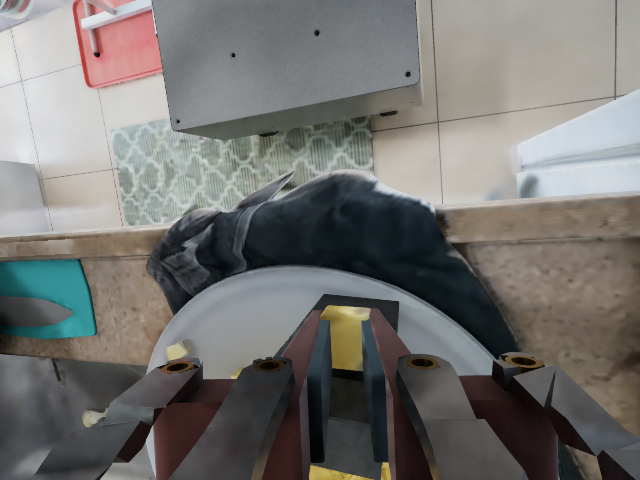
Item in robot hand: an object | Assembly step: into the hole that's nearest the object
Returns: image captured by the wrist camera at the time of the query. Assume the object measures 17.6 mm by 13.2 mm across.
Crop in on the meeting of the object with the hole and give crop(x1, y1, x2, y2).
crop(230, 290, 410, 470)
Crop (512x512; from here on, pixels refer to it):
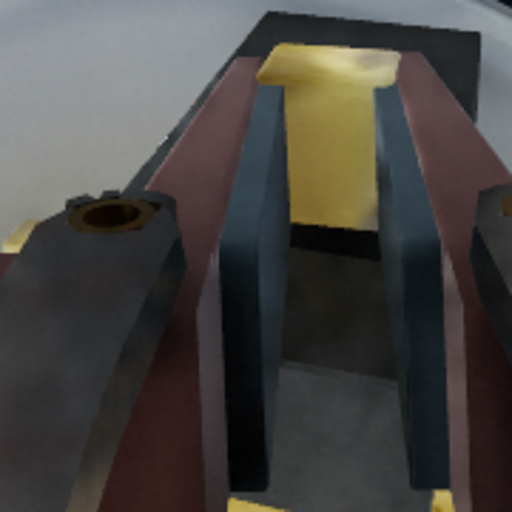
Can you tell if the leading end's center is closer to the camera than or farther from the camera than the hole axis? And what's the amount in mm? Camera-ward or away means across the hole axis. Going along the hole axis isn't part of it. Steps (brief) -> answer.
Leading end at [331, 203], hole at [331, 219]
Gap along the axis ≈ 8.5 mm
Pushed straight in, it lands at [329, 262]
Its miss has a component of 43.4 px closer to the camera
Scale that way ≈ 3.97 px/mm
Offset = 43.4 / 3.97 = 10.9 mm
=> 10.9 mm closer
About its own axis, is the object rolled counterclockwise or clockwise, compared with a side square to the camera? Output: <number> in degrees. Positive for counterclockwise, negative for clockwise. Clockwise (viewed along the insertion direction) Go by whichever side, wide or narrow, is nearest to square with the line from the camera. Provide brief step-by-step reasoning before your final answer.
Across its leading end, its midline runs from [265, 197] to [398, 210]
Square to the camera, that would run from [264, 202] to [398, 205]
So it's rolled about 9° clockwise
=> -9
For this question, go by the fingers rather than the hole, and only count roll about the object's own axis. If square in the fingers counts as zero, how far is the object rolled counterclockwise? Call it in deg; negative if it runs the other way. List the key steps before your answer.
Across its leading end, its midline runs from [265, 197] to [398, 210]
Square in the fingers, that would run from [264, 202] to [398, 204]
So it's rolled about 10° clockwise
=> -10
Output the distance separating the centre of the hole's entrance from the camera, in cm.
15.2 cm
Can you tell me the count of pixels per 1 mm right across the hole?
7.0
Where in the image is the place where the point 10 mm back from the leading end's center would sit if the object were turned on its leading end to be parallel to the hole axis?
[333, 132]
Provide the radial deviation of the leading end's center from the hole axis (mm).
10.9
